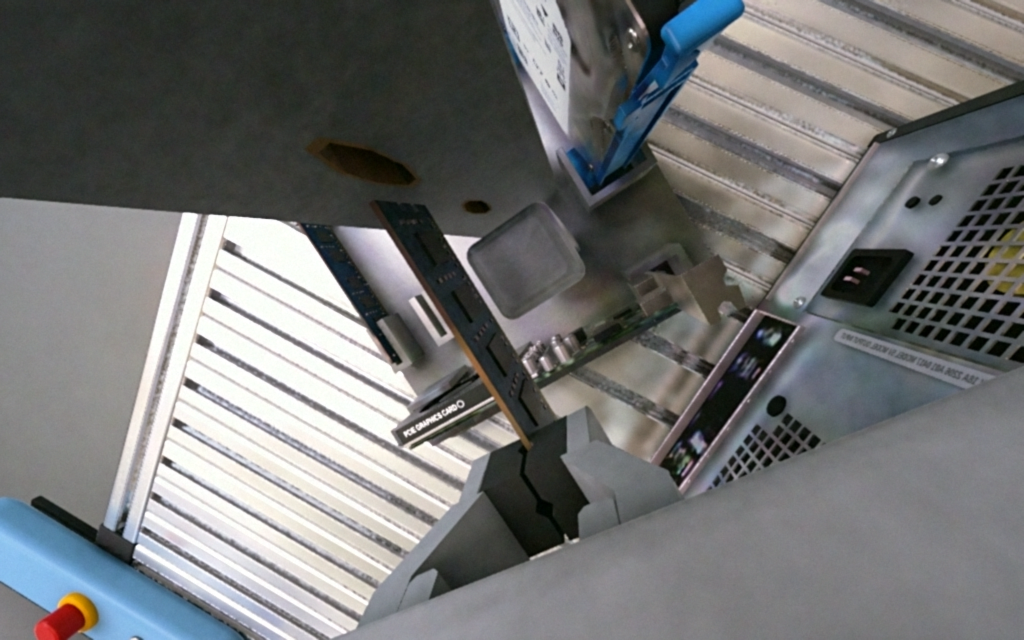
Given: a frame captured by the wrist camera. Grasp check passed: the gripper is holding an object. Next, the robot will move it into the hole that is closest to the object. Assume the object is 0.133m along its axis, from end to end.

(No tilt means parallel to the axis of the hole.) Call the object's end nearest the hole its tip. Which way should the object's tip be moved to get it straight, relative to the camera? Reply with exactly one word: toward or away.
away
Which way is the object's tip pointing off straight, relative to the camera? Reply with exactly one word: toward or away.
toward
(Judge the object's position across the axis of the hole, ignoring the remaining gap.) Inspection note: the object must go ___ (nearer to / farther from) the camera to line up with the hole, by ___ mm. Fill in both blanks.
Nearer to, 14 mm
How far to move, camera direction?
14 mm toward the camera.
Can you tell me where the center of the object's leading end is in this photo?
(401, 204)
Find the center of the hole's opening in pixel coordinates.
(376, 168)
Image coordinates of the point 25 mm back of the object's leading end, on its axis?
(459, 296)
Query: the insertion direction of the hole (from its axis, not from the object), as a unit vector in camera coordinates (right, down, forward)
[-0.53, -0.84, -0.07]
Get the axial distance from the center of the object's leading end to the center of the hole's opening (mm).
4
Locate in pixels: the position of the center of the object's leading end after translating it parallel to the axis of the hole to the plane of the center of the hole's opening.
(392, 190)
